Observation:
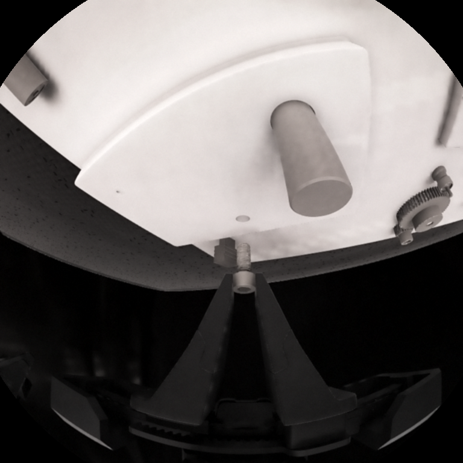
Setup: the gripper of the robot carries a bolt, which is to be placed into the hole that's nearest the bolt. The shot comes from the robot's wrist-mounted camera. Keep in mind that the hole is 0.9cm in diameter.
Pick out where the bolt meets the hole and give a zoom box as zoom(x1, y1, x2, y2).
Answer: zoom(200, 190, 310, 300)
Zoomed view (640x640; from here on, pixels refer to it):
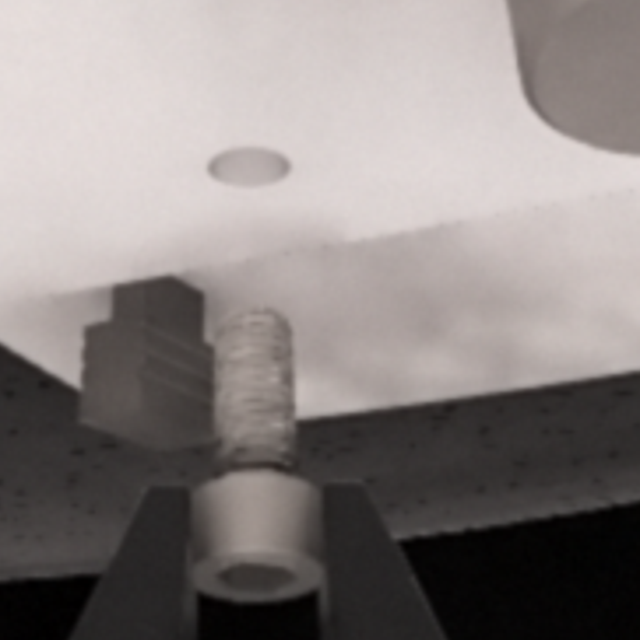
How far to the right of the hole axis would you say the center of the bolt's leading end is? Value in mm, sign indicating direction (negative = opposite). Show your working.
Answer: Leading end at (253, 328), hole at (249, 169)
Gap along the axis ≈ 18.0 mm
Pushed straight in, it lands at (251, 179)
Its miss has a component of 1.9 px to the right
Scale that way ≈ 9.0 px/mm
Offset = 1.9 / 9.0 = 0.2 mm
Answer: +0.2
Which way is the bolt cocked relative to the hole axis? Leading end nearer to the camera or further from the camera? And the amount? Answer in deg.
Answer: further, 13 degrees
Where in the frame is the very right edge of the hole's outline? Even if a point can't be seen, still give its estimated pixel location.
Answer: (290, 168)
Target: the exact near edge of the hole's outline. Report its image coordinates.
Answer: (249, 148)
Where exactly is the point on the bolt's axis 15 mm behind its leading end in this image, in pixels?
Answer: (255, 453)
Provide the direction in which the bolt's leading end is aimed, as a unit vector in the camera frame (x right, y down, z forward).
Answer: [0.02, -0.77, 0.64]
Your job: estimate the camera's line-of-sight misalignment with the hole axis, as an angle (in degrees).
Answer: 60 degrees
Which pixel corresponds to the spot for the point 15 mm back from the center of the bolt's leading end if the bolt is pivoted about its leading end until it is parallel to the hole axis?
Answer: (254, 466)
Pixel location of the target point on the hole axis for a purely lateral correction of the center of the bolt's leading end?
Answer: (251, 320)
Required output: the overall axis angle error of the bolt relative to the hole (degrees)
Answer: 13 degrees
